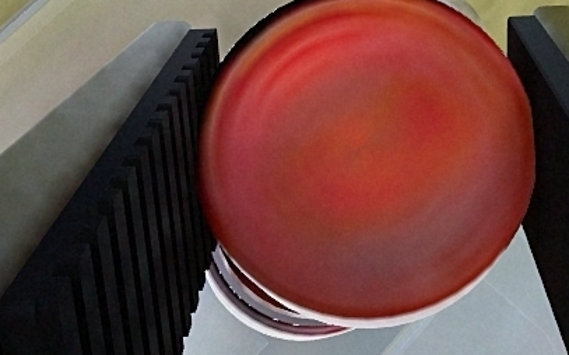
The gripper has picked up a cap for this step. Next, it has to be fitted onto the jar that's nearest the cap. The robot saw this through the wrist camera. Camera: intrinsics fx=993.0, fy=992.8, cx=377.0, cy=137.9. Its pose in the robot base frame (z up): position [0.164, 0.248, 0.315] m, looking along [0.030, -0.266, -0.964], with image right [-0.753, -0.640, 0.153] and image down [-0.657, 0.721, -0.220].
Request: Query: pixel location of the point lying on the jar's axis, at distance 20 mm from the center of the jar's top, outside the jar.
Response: (336, 183)

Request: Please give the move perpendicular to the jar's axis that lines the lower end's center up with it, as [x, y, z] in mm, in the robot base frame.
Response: [1.7, 1.8, 0.0]

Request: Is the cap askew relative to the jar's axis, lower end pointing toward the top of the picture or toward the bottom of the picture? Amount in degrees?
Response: 0°

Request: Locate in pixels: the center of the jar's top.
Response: (319, 209)

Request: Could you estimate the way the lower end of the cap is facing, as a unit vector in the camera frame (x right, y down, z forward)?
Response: [0.01, 0.23, 0.97]

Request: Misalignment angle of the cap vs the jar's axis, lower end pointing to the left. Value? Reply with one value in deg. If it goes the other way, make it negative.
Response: -10

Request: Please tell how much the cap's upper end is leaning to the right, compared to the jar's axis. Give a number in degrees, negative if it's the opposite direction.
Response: -10

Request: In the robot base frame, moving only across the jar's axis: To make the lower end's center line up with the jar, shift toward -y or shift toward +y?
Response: +y

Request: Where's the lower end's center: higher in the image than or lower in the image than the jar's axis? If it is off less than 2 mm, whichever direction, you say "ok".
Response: ok

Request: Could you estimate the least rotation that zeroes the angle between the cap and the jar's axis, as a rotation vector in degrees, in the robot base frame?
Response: [6, -8, 0]

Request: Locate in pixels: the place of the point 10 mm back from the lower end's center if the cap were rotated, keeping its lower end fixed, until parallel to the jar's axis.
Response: (382, 149)

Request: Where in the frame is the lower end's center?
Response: (367, 168)

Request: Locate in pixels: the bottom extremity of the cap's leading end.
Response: (367, 328)

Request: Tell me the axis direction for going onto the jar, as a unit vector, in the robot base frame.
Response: [0.00, 0.00, -1.00]

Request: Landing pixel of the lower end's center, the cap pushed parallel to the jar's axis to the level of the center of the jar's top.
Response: (337, 208)

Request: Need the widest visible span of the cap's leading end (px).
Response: 315 px

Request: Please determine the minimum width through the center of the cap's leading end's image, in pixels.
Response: 307 px
